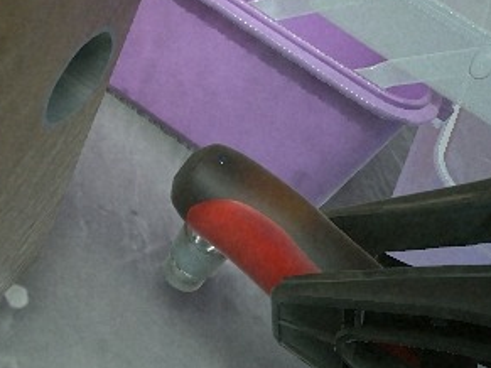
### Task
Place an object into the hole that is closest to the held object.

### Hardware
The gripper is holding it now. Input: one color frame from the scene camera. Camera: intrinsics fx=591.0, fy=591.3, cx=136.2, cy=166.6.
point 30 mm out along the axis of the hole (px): (194, 158)

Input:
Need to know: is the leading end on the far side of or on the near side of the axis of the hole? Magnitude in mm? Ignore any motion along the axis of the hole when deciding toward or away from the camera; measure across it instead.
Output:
far side, 1.5 mm
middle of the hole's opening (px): (80, 79)
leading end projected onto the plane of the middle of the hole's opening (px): (77, 87)
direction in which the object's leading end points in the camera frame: [-0.76, -0.64, 0.11]

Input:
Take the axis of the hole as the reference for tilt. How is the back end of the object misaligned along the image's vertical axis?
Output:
Tilted down

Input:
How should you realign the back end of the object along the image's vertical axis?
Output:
Tilt it up
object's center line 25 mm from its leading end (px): (278, 240)

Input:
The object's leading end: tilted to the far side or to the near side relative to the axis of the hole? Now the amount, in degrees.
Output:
near side, 3°

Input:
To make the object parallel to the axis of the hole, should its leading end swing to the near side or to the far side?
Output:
far side
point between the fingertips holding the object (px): (300, 276)
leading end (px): (185, 163)
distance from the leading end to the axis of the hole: 2.5 mm
